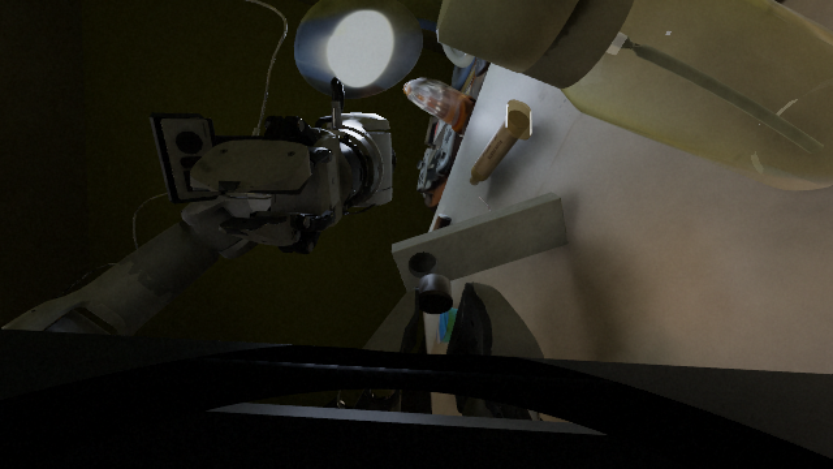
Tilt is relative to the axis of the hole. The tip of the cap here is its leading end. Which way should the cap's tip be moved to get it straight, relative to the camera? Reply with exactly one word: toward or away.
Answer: away

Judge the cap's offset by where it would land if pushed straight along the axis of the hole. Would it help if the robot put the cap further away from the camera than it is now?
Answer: Yes

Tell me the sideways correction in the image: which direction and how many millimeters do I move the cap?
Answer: Left, 4.1 mm

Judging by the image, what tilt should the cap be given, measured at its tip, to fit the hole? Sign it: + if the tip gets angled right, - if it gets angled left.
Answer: -10°
